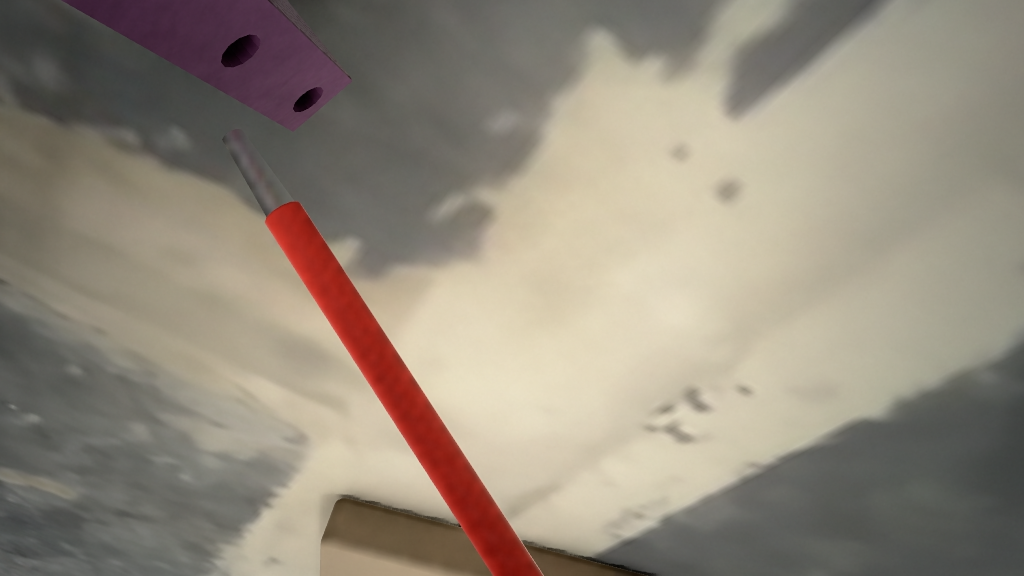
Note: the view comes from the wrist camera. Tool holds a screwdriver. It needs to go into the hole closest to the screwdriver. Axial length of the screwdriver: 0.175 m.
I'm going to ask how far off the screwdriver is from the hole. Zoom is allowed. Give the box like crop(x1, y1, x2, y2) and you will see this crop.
crop(10, 0, 440, 430)
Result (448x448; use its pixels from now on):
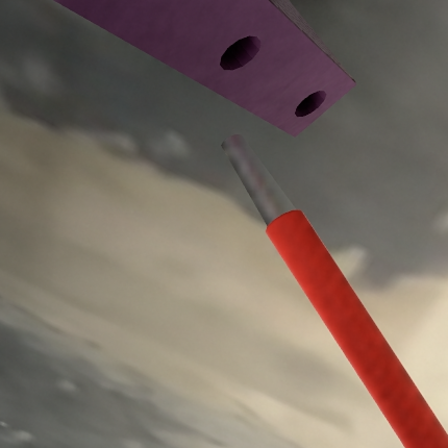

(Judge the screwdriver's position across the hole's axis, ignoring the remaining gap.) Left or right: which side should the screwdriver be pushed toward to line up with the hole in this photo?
right

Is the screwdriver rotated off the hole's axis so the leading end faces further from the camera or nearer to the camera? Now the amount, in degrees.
further, 1 degree

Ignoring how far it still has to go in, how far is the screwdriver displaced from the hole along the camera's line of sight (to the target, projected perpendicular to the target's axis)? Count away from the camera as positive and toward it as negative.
-5 mm

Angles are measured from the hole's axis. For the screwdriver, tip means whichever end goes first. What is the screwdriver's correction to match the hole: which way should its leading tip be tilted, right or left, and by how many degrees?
Left, 6 degrees

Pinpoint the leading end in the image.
(231, 140)

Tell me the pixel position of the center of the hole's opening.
(240, 53)

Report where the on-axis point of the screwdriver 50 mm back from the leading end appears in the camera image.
(421, 433)

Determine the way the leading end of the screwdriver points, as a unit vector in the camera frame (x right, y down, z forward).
[-0.56, -0.83, 0.09]

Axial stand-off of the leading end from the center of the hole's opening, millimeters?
12 mm

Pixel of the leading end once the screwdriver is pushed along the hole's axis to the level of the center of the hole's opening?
(179, 77)

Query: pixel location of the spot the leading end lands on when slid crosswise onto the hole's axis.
(290, 114)
